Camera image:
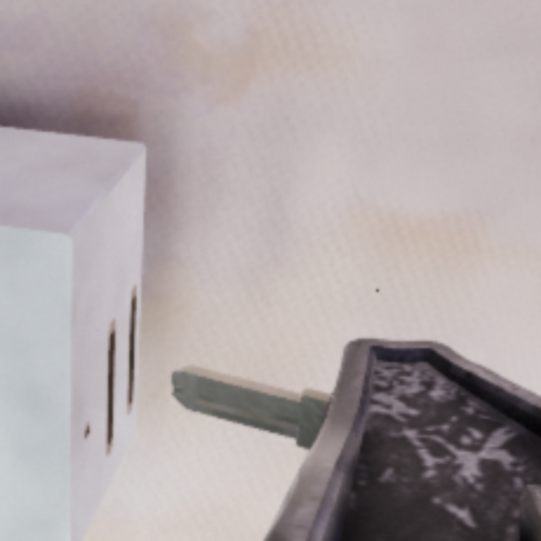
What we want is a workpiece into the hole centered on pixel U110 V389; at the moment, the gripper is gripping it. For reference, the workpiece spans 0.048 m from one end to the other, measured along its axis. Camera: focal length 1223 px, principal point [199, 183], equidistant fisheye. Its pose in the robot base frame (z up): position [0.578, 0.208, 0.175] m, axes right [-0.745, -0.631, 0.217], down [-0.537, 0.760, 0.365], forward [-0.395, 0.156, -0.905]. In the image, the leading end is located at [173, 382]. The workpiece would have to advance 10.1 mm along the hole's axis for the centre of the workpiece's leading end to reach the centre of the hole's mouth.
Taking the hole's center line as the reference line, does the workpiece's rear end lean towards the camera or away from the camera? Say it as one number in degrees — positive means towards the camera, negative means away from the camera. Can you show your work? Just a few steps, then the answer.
If it were straight, the workpiece would be seen about 80° from end-on
It's seen about 68° from end-on
Its rear end leans 80 - 68 = 12° towards the camera, so its leading end points away from the camera
Answer: 12
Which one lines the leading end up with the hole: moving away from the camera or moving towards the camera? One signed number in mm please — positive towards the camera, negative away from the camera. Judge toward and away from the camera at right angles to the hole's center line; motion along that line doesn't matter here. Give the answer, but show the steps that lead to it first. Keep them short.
Leading end at [173, 382], hole at [110, 389]
Gap along the axis ≈ 10.1 mm
Pushed straight in, it lands at [100, 371]
Its miss has a component of 13.2 px towards the camera
Scale that way ≈ 1.67 px/mm
Offset = 13.2 / 1.67 = 7.9 mm
Answer: -7.9
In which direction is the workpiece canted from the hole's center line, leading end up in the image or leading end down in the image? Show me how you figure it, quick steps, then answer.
Leading end at [173, 382]
10 mm back along its center line: [242, 401]
If it were straight, that would be at [247, 393]
The difference has a component of 8.2 px down in the image
At about 7.63 px/mm, that's 8.2 / 7.63 = 1.1 mm
Its rear end leans asin(1.1 / 10) = 6° that way, so its leading end points up in the image
Answer: Up
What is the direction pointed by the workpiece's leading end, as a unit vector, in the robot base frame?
[0.62, 0.49, -0.61]
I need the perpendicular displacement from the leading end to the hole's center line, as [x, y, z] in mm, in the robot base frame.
[-5.5, 3.4, -5.1]
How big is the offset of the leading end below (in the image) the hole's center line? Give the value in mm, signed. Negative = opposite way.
-2.2
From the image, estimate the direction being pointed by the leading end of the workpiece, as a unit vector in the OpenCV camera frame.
[-0.90, -0.18, 0.39]
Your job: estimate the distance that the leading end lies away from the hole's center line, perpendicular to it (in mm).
8.2 mm
